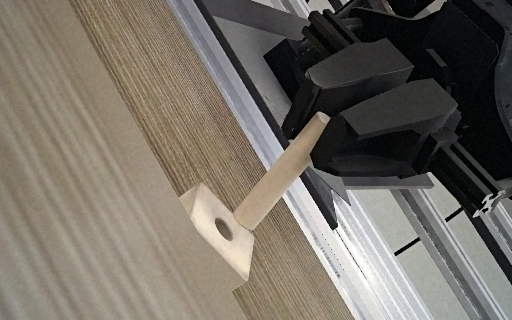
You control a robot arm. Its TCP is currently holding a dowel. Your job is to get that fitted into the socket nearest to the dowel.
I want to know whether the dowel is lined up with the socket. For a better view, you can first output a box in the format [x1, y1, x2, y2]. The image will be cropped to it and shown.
[150, 120, 330, 300]
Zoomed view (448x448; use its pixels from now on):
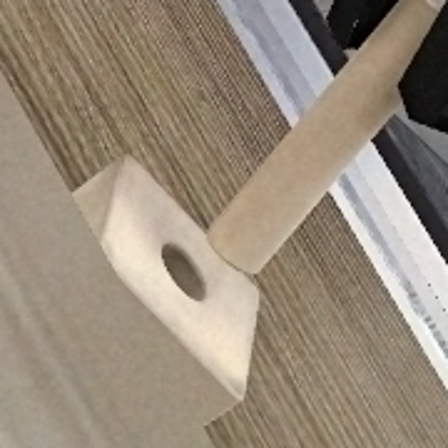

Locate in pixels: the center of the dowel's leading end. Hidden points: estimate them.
(231, 252)

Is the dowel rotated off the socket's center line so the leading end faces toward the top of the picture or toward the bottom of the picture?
down

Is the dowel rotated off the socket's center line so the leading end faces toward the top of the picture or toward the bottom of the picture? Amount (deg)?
down, 13.0 degrees

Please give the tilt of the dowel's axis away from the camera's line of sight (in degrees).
68.5 degrees

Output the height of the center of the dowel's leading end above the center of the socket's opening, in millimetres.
8.1 mm

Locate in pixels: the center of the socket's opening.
(185, 271)

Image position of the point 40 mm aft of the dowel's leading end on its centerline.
(409, 42)

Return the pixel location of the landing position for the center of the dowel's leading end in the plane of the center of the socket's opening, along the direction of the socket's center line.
(188, 283)

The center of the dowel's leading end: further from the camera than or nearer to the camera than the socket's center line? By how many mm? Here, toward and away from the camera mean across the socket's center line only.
nearer, 1.6 mm

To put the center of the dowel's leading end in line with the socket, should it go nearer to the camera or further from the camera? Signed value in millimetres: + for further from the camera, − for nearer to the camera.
1.6
